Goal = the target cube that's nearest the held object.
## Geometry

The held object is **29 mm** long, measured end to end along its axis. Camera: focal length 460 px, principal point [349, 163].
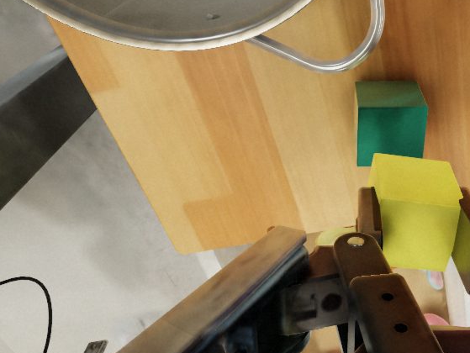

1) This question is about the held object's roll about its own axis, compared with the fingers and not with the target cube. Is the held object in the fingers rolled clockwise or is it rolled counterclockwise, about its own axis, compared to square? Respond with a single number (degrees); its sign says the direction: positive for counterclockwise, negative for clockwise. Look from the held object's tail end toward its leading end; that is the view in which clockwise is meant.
-8

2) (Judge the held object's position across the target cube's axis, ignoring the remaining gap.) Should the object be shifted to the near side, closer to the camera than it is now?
Yes

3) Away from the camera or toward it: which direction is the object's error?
Away from the camera.

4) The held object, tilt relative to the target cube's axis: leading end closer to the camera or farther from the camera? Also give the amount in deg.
farther, 1°

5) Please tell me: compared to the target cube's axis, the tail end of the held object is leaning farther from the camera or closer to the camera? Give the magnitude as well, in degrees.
closer, 1°

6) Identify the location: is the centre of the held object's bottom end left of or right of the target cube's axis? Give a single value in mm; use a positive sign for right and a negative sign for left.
0.1

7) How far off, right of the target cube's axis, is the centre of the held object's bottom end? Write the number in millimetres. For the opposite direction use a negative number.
0.1

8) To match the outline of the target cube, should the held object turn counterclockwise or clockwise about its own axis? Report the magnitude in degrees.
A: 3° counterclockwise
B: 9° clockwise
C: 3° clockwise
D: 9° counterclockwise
D

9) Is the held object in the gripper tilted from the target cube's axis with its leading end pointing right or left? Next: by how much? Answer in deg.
0°

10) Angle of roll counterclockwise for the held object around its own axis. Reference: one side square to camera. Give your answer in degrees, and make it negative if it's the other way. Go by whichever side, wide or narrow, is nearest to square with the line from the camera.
-23

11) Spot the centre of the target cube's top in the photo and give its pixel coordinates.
[391, 138]

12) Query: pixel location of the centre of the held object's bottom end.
[403, 188]

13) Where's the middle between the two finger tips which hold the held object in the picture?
[410, 207]

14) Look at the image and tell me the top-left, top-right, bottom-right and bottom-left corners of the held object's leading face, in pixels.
[374, 151], [449, 161], [430, 220], [360, 213]

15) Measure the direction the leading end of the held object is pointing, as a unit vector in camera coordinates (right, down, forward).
[-0.03, -0.53, 0.85]

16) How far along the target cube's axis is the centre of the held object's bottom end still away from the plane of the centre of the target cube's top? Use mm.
26.7 mm

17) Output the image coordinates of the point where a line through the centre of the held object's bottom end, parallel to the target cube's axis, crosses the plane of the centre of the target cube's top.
[395, 152]
